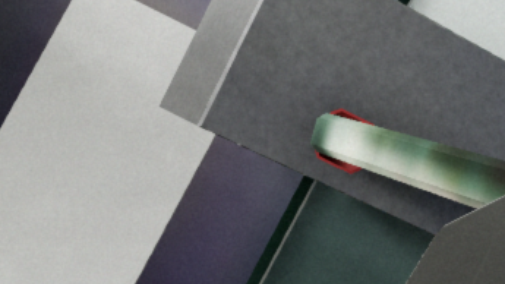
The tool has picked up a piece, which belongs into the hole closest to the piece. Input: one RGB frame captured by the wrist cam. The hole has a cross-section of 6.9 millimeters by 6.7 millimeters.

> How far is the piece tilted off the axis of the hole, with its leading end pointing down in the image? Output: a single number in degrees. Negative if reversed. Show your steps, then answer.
Leading end at [332, 135]
30 mm back along its center line: [429, 164]
If it were straight, that would be at [426, 170]
The difference has a component of 6.0 px up in the image
At about 9.49 px/mm, that's 6.0 / 9.49 = 0.6 mm
Its tail end leans asin(0.6 / 30) = 1° that way, so its leading end points down in the image
So: 1

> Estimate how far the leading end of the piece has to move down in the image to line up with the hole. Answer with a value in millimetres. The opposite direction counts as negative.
0.1

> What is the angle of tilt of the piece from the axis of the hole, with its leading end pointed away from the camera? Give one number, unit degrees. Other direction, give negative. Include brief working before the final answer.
If it were straight, the piece would be seen about 20° from end-on
It's seen about 21° from end-on
Its tail end leans 21 - 20 = 1° away from the camera, so its leading end points toward the camera
So: -1

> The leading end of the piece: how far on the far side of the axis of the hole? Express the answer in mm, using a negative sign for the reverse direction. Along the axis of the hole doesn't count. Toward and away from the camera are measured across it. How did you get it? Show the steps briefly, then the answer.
Leading end at [332, 135], hole at [346, 141]
Gap along the axis ≈ 7.8 mm
Pushed straight in, it lands at [313, 127]
Its miss has a component of 35.5 px toward the camera
Scale that way ≈ 7.11 px/mm
Offset = 35.5 / 7.11 = 5.0 mm
So: -5.0

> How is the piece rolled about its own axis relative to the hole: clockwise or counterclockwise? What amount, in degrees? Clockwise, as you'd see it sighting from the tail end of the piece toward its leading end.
Counterclockwise, 11°

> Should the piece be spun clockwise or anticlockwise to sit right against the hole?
clockwise

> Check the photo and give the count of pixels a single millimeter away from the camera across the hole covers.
7.0

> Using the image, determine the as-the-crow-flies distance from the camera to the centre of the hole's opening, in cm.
17.1 cm

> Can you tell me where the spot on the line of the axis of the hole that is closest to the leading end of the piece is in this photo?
[366, 149]
